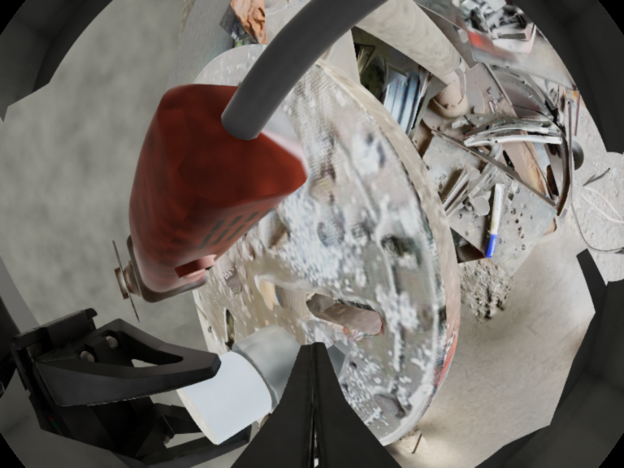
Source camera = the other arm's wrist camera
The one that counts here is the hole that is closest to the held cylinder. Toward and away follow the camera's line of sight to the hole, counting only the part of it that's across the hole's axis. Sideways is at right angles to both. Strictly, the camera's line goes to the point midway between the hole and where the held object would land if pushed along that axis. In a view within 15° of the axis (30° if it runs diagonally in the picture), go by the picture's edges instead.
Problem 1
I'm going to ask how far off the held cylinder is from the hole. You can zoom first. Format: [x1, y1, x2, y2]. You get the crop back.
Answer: [170, 320, 300, 450]
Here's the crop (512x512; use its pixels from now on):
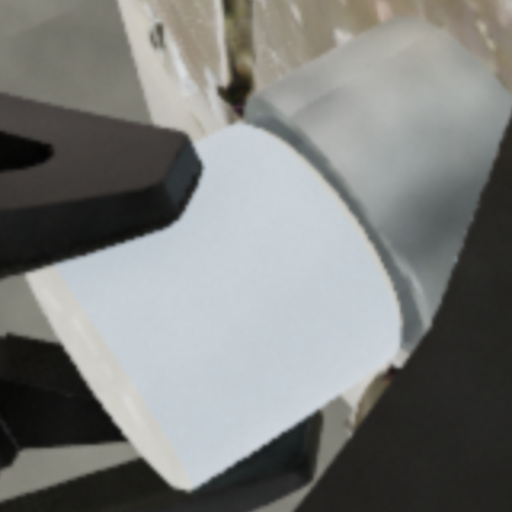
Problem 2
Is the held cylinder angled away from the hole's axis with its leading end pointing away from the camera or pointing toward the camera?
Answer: away
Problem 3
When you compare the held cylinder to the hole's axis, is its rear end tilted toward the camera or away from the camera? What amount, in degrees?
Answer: toward, 8°
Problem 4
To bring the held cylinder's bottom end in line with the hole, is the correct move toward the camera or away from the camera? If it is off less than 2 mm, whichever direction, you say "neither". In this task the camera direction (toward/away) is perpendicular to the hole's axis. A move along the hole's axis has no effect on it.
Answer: neither
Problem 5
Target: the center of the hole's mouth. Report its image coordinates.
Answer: [332, 232]
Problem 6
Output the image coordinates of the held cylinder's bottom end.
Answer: [313, 240]
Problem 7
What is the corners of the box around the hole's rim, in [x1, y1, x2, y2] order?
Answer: [253, 111, 423, 344]
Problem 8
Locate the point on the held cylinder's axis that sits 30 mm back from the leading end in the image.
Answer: [106, 358]
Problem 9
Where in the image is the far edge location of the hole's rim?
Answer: [308, 246]
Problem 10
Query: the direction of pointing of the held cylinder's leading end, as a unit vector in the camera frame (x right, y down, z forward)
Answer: [0.65, -0.19, 0.73]
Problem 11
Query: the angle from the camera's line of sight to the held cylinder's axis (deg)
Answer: 70°
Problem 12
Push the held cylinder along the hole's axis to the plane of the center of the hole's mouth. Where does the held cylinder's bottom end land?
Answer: [331, 229]
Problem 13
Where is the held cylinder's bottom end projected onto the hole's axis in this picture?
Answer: [314, 243]
